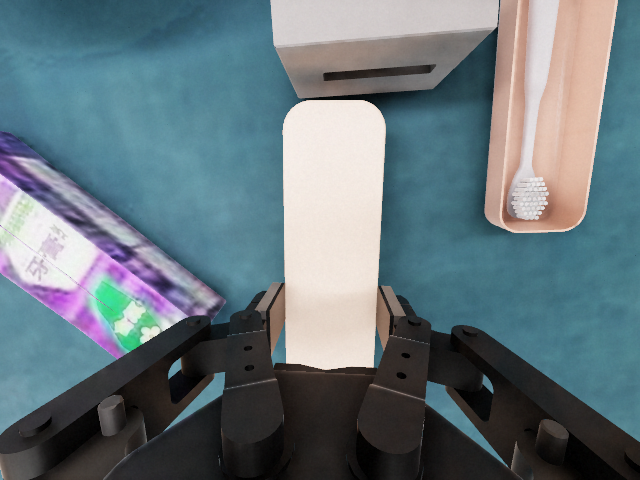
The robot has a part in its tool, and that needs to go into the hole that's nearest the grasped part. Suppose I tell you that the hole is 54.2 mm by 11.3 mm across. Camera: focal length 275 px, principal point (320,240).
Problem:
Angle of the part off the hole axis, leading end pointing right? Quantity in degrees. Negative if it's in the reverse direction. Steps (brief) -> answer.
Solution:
Leading end at (334,101)
50 mm back along its center line: (332,204)
If it were straight, that would be at (337,204)
The difference has a component of 5.0 px left
At about 1.91 px/mm, that's 5.0 / 1.91 = 2.6 mm
Its tail end leans asin(2.6 / 50) = 3° that way, so its leading end points right
So: +3

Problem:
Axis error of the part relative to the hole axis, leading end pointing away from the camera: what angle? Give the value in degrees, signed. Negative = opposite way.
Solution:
+1

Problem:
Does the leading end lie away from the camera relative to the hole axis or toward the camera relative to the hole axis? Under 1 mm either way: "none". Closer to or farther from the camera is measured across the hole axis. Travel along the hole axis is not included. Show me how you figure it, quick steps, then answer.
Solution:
Leading end at (334,101), hole at (377,73)
Gap along the axis ≈ 13.4 mm
Pushed straight in, it lands at (333,71)
Its miss has a component of 6.4 px toward the camera
Scale that way ≈ 0.78 px/mm
Offset = 6.4 / 0.78 = 8.2 mm
So: Toward
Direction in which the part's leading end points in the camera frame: [0.01, -0.98, -0.19]
